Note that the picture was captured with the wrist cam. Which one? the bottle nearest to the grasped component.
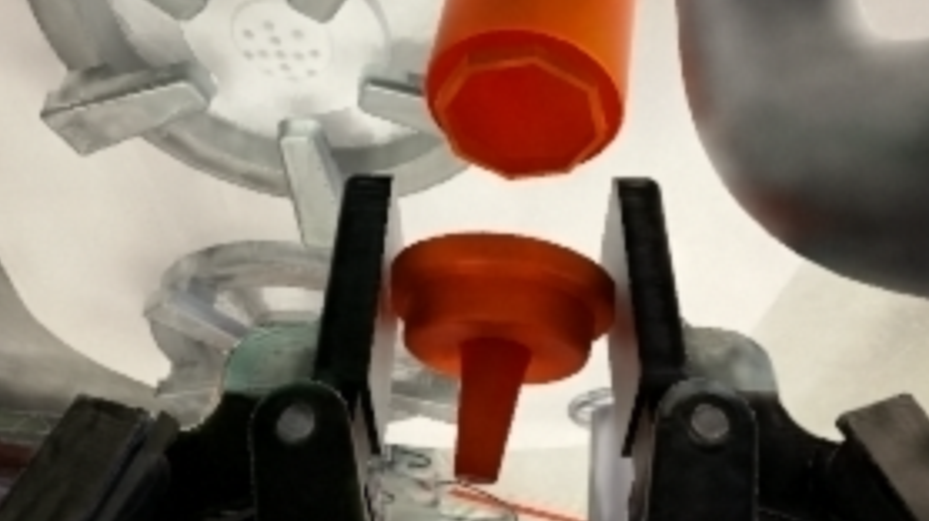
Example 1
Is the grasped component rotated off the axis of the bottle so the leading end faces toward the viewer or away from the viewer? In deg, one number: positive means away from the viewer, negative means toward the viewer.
-9
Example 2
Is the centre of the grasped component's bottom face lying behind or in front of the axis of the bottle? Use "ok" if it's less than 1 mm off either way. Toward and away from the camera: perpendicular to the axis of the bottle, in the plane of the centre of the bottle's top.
behind
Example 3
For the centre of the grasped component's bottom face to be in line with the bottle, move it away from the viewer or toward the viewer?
toward
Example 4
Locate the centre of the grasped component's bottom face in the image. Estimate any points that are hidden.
(503, 283)
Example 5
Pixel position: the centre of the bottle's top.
(519, 124)
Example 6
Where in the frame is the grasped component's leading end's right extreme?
(616, 293)
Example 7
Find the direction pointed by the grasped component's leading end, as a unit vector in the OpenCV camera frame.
[0.07, -0.91, 0.40]
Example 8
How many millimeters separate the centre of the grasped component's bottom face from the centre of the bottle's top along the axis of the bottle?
31.5 mm
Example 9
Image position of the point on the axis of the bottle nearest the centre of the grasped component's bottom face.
(504, 273)
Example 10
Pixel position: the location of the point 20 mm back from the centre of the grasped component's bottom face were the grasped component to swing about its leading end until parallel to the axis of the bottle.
(491, 398)
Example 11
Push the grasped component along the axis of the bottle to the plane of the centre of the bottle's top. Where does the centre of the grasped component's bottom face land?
(518, 135)
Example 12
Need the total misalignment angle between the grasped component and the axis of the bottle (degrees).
9
